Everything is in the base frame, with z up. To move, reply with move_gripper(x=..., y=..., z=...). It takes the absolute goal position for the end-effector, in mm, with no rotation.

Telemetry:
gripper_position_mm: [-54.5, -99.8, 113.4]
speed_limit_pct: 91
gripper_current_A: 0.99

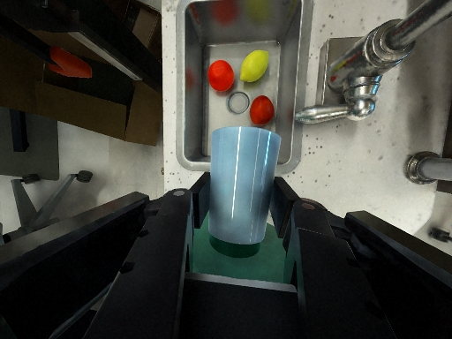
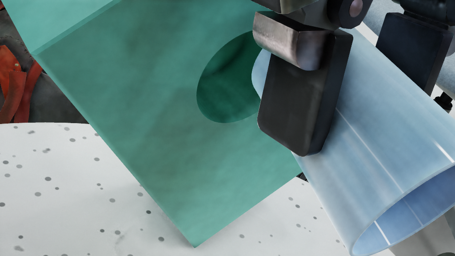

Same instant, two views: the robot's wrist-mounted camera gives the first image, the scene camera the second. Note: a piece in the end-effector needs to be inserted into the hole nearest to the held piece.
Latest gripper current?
0.99 A
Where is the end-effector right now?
[-54.5, -99.8, 113.4]
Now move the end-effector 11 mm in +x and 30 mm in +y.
move_gripper(x=-43.5, y=-69.8, z=113.4)
